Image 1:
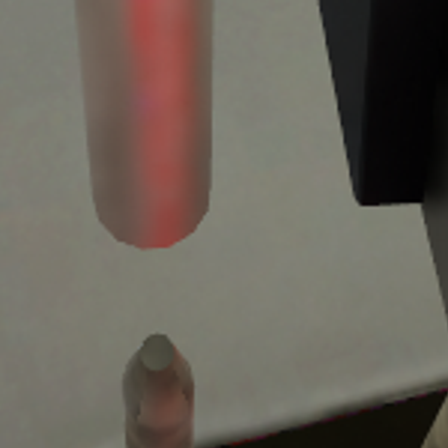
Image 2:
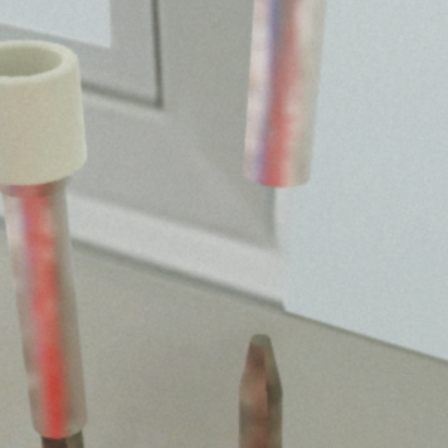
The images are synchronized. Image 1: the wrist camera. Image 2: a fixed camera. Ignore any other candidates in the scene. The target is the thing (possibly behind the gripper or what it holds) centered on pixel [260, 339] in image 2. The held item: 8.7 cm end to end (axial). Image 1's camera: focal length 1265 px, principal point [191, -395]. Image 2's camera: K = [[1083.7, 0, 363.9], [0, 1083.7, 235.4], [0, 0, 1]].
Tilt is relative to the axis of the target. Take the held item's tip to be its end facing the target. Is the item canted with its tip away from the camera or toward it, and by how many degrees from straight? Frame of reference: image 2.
Tip toward the camera, 5°
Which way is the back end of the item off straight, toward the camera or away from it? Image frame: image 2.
Away from the camera, by 5°.
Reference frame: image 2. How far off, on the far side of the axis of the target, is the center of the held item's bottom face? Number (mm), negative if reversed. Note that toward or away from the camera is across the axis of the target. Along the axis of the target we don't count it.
4
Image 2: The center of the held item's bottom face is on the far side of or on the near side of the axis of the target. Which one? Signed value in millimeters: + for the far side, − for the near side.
4
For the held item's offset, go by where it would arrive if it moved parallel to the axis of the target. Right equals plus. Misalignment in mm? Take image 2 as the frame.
3 mm
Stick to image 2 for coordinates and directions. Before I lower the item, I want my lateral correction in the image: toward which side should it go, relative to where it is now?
The left.
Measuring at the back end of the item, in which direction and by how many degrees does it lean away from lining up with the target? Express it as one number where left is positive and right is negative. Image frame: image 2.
-3°
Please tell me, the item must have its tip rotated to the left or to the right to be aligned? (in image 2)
To the right.
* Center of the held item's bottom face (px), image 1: [151, 189]
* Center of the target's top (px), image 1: [157, 351]
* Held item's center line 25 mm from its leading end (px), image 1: [146, 43]
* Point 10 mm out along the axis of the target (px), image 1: [156, 321]
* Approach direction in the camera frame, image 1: [-0.01, 0.73, 0.68]
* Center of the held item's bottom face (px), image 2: [277, 174]
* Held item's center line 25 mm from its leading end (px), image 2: [287, 37]
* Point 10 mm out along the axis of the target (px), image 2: [260, 296]
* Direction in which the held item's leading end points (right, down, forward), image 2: [-0.11, 0.90, 0.43]
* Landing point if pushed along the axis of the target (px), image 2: [275, 328]
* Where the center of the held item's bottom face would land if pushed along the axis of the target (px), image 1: [154, 308]
